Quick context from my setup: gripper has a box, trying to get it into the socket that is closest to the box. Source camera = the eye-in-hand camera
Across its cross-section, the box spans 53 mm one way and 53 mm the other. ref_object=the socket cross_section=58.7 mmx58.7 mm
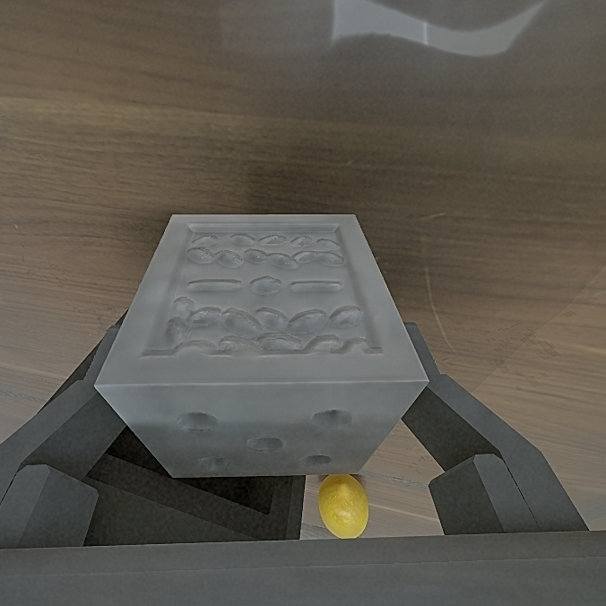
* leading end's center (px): [265, 388]
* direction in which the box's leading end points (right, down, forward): [-0.01, 0.72, 0.69]
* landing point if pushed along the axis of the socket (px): [250, 406]
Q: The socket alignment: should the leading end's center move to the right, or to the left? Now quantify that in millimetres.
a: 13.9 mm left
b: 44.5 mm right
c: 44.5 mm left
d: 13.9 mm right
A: a
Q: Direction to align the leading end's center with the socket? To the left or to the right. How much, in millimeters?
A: left, 13.9 mm
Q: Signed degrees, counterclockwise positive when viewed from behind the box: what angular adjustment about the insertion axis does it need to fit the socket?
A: -14
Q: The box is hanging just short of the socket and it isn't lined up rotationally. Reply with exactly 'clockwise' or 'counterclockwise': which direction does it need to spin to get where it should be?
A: clockwise
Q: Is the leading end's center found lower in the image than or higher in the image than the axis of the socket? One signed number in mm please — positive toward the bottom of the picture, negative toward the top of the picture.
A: 2.1
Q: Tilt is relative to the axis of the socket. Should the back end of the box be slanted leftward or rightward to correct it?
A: It should be slanted rightward.
